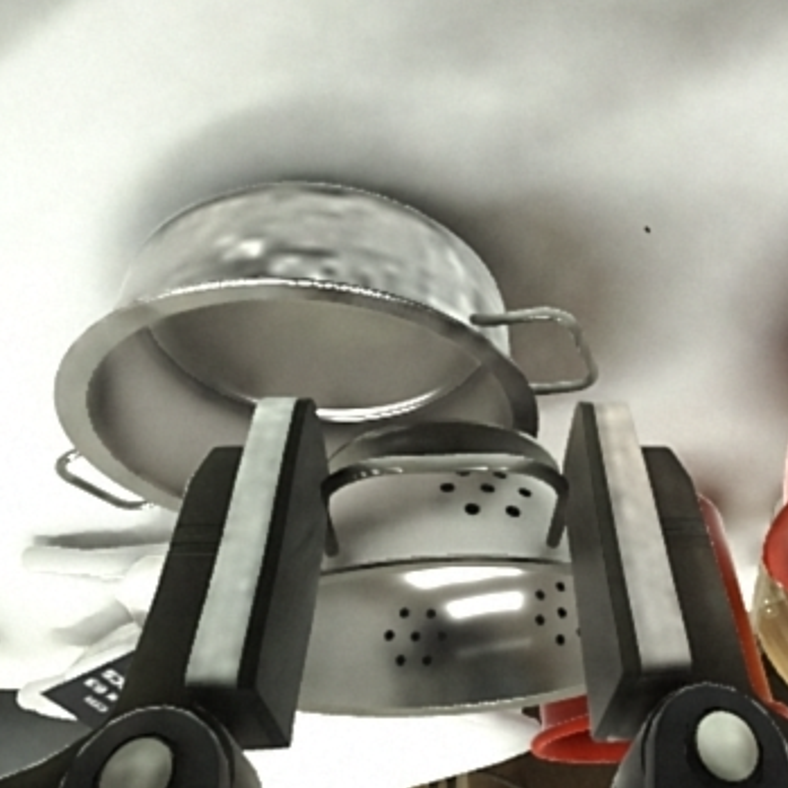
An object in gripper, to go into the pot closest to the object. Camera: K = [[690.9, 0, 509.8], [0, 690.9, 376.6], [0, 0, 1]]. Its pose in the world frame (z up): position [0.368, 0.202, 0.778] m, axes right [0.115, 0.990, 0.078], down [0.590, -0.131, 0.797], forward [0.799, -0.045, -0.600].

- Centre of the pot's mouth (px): [314, 442]
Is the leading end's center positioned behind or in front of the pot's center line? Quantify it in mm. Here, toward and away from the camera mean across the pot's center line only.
11.6 mm behind
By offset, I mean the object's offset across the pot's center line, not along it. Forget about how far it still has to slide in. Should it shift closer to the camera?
Yes
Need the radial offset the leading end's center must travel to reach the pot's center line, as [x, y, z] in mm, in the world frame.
[-19.4, -25.0, 0.0]
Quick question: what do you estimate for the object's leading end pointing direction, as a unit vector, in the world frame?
[0.01, 0.00, -1.00]
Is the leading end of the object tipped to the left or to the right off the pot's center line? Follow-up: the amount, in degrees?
0 degrees
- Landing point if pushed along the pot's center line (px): [442, 470]
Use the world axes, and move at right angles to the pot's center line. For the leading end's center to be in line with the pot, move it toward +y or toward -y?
-y
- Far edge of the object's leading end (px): [433, 535]
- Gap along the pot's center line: 4.0 mm
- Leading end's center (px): [442, 484]
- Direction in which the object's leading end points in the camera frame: [-0.08, -0.79, 0.61]
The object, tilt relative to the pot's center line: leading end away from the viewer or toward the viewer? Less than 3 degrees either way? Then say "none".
none
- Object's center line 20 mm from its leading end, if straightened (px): [444, 565]
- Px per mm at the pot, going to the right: 4.7
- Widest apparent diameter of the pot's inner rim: 436 px
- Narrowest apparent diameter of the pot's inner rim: 226 px
